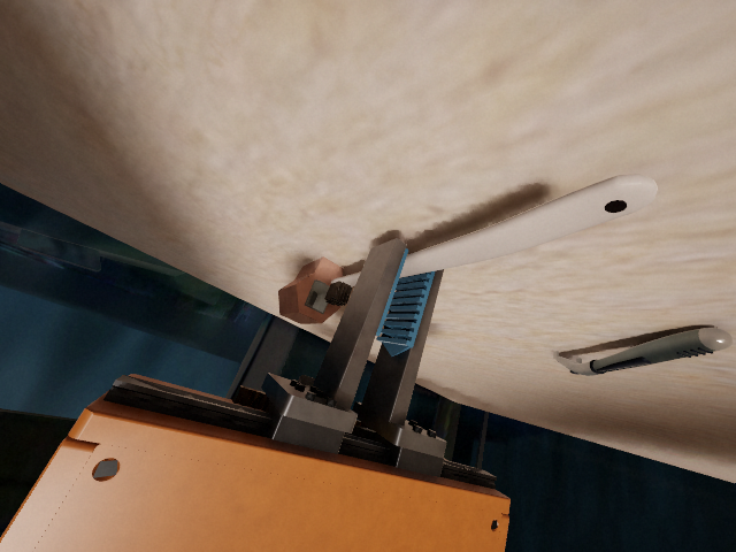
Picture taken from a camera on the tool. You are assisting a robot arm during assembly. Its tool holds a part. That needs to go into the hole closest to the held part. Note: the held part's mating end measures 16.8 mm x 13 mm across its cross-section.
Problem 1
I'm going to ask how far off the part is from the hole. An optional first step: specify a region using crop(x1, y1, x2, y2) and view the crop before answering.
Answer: crop(270, 230, 390, 350)
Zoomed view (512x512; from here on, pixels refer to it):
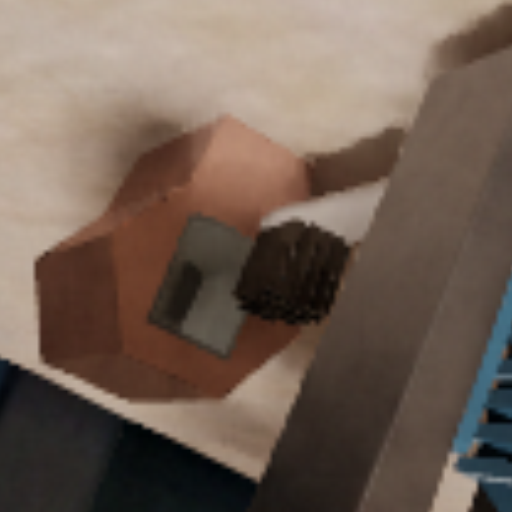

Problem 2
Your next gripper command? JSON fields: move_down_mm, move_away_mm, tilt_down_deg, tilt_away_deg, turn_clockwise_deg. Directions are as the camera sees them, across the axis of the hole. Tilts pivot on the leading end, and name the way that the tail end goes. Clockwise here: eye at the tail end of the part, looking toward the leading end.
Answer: {"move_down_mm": 0.0, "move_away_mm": -1.5, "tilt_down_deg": 1, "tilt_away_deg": 3, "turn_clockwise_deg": 1}
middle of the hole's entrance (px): [211, 284]
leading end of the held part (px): [267, 272]
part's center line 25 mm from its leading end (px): [333, 255]
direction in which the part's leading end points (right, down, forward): [-0.51, 0.16, 0.84]
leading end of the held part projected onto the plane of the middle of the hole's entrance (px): [219, 283]
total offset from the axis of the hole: 1.5 mm
